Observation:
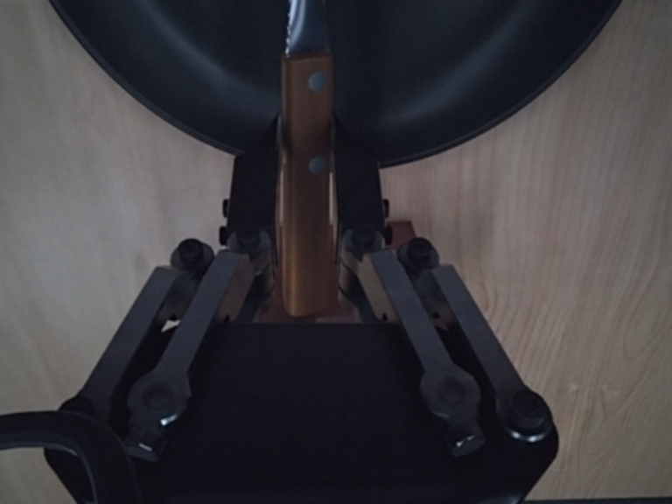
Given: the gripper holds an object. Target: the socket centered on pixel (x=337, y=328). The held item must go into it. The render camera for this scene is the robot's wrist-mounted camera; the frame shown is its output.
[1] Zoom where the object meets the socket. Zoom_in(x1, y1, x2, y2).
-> zoom_in(190, 180, 420, 410)
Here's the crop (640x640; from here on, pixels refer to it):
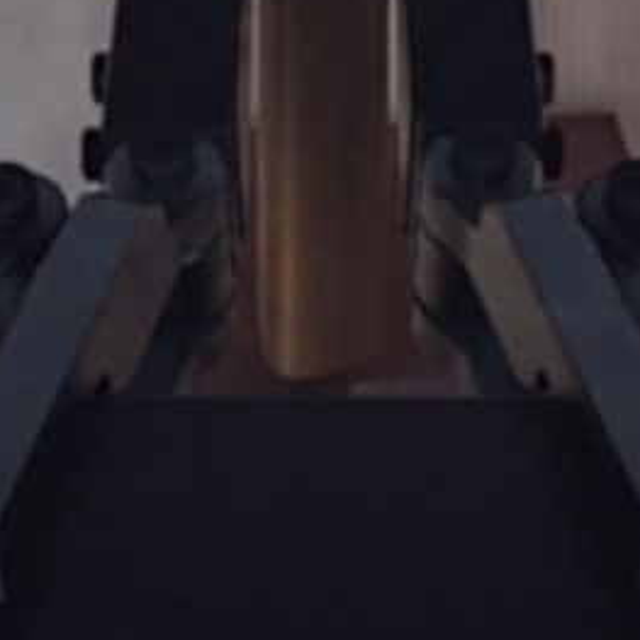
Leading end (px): (322, 349)
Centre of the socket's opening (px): (409, 412)
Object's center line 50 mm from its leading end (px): (322, 39)
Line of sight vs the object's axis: 47°
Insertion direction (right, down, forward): [-0.02, 0.79, 0.61]
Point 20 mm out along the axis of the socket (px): (413, 305)
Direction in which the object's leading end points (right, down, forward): [-0.03, 0.79, 0.61]
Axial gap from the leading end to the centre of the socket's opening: 12 mm
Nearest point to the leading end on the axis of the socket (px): (412, 350)
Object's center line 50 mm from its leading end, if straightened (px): (320, 38)

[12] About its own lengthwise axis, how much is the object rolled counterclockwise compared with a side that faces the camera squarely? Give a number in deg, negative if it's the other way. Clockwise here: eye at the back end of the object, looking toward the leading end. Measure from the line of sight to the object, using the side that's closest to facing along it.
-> 22

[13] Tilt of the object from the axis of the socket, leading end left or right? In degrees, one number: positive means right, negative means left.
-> 0

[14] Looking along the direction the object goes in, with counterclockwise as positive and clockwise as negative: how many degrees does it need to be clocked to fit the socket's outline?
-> -18°

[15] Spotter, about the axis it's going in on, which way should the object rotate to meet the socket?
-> Clockwise

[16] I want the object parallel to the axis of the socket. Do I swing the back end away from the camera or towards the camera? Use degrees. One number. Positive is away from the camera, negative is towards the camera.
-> 0
